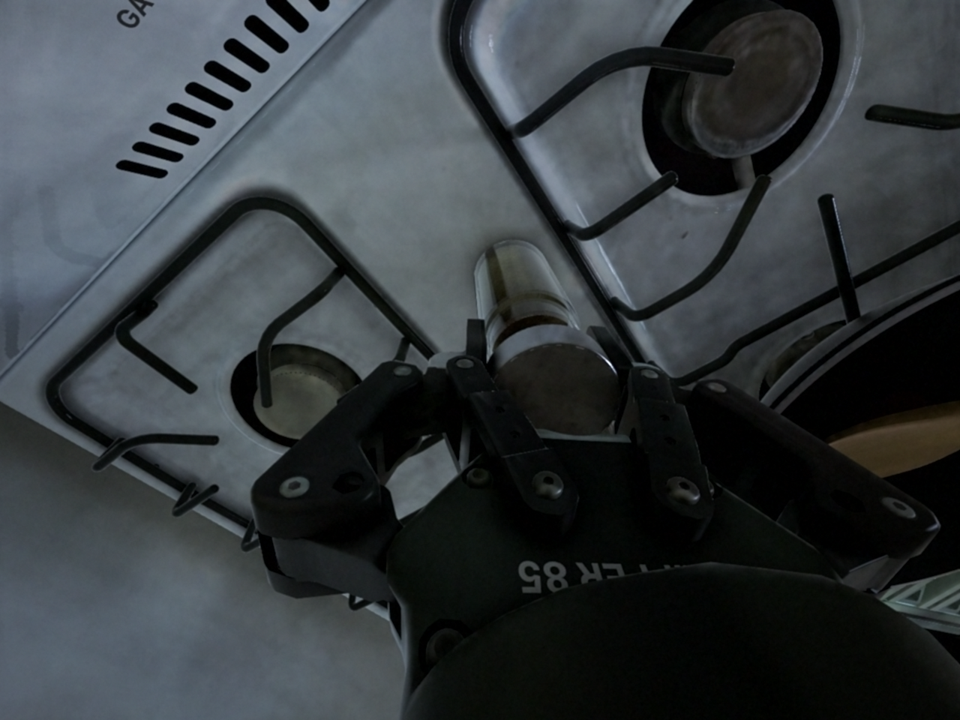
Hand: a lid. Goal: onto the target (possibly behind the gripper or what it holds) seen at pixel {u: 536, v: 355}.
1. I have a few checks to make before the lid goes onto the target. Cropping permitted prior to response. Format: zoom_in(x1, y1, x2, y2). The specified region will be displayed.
zoom_in(450, 260, 660, 470)
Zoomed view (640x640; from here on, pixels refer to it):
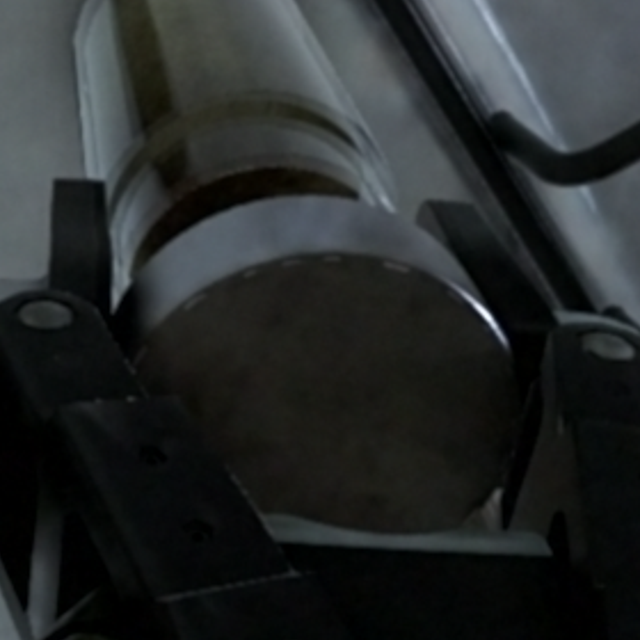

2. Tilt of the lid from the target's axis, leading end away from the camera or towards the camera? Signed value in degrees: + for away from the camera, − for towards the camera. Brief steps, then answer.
If it were straight, the lid would be seen about 37° from end-on
It's seen about 33° from end-on
Its rear end leans 37 - 33 = 4° towards the camera, so its leading end points away from the camera
So: 4

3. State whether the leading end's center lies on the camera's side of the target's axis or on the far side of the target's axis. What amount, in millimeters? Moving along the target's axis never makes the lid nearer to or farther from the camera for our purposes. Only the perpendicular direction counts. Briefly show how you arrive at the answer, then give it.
Leading end at [290, 371], target at [262, 290]
Gap along the axis ≈ 20.7 mm
Pushed straight on, it lands at [261, 279]
Its miss has a component of 10.7 px towards the camera
Scale that way ≈ 6.48 px/mm
Offset = 10.7 / 6.48 = 1.7 mm
So: 1.7 mm to the camera's side
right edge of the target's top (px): [410, 244]
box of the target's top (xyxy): [113, 153, 410, 410]
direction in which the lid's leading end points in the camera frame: [-0.03, -0.47, 0.88]
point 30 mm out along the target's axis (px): [307, 432]
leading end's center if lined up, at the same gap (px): [291, 383]
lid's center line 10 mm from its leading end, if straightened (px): [307, 424]
